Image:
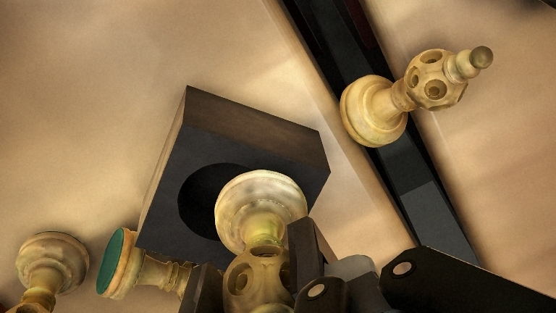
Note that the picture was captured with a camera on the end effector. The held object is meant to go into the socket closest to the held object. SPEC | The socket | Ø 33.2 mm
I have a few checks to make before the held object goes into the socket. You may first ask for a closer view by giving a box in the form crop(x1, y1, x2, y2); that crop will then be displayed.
crop(110, 43, 380, 313)
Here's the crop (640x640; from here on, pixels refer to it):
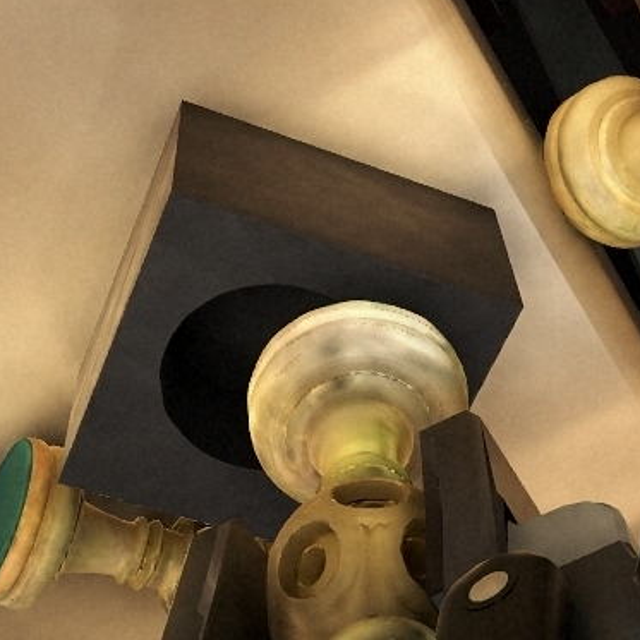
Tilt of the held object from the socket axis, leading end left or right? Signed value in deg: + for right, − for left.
1
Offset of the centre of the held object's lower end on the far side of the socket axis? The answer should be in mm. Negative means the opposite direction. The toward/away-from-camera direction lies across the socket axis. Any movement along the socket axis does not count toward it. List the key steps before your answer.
Leading end at (358, 395), socket at (272, 380)
Gap along the axis ≈ 12.2 mm
Pushed straight in, it lands at (353, 348)
Its miss has a component of 26.7 px closer to the camera
Scale that way ≈ 5.64 px/mm
Offset = 26.7 / 5.64 = 4.7 mm
Final answer: -4.7
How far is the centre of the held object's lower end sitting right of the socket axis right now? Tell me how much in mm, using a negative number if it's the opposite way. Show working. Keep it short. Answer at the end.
Leading end at (358, 395), socket at (272, 380)
Gap along the axis ≈ 12.2 mm
Pushed straight in, it lands at (353, 348)
Its miss has a component of 83.3 px right
Scale that way ≈ 6.74 px/mm
Offset = 83.3 / 6.74 = 12.4 mm
Final answer: 12.4
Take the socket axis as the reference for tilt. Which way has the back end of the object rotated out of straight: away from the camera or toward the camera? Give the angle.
Toward the camera, 5°
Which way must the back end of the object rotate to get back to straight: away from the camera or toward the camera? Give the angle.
Away from the camera, 5°
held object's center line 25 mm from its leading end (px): (364, 494)
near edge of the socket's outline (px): (265, 283)
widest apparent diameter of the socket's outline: 223 px
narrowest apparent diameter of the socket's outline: 186 px
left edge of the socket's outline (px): (159, 387)
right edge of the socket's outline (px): (384, 373)
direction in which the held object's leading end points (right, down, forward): [-0.06, -0.42, 0.91]
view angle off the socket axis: 34°
